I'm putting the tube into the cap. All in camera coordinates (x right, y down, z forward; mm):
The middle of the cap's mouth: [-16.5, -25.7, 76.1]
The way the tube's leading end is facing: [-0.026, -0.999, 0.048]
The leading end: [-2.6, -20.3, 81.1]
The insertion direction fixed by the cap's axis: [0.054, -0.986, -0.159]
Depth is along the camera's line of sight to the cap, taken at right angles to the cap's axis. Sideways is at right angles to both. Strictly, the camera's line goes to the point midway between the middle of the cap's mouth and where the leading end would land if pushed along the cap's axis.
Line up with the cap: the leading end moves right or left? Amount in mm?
14.6 mm left

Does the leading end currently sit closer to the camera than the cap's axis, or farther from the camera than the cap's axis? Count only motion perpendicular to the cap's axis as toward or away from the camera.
farther

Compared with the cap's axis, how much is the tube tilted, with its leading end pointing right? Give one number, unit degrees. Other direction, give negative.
-3

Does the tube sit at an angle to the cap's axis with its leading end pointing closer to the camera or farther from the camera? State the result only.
farther
